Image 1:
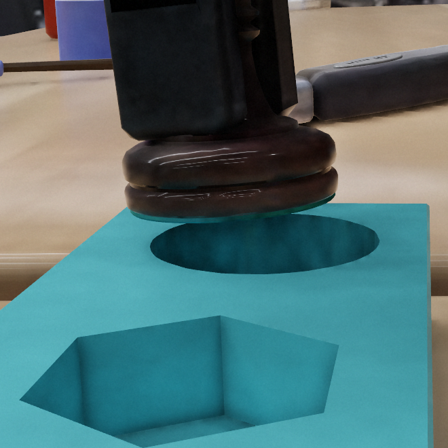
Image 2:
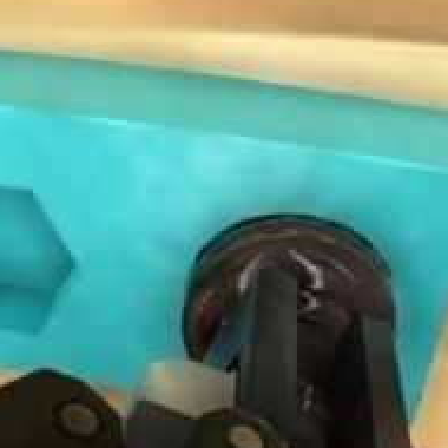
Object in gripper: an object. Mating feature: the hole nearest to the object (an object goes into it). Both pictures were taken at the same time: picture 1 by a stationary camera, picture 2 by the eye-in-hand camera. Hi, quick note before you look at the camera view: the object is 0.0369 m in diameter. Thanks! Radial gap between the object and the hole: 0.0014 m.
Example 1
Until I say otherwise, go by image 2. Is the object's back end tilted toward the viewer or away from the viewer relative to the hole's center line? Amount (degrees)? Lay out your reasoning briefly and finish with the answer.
If it were straight, the object would be seen about 38° from end-on
It's seen about 35° from end-on
Its back end leans 38 - 35 = 3° toward the viewer, so its leading end points away from the viewer
Answer: 3° toward
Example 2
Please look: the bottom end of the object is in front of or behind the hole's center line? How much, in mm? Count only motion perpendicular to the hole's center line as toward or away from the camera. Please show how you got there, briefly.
Image 2: leading end at (290, 305), hole at (290, 304)
Image 1: leading end at (233, 202), hole at (263, 240)
Let g be the gap along the axis, d the offset away from image 2's camera, and s the offset to the right in image 2
s ≈ 0.0 mm
In image 2 it looks 0.1 mm out along the axis: 0.62 g + 0.79 d = 0.1
In image 1 it looks 6.7 mm out along the axis: 0.96 g - 0.03 d + 0.26 s = 6.7
Solving: g = 6.8 mm, d = -5.2 mm
Answer: 5.2 mm in front
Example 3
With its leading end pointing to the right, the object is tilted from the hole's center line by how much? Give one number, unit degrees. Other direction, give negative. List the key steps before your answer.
Leading end at (290, 305)
10 mm back along its center line: (289, 340)
If it were straight, that would be at (286, 342)
The difference has a component of 2.4 px to the right
At about 6.04 px/mm, that's 2.4 / 6.04 = 0.4 mm
Its back end leans asin(0.4 / 10) = 2° that way, so its leading end points to the left
Answer: -2
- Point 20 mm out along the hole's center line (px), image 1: (260, 126)
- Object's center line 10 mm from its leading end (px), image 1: (228, 145)
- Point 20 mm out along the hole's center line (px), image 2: (283, 378)
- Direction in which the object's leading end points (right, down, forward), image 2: [-0.03, -0.54, 0.84]
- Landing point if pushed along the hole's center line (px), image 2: (292, 282)
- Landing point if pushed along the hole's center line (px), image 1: (234, 240)
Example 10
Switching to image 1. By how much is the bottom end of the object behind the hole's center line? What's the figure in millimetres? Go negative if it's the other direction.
0.6
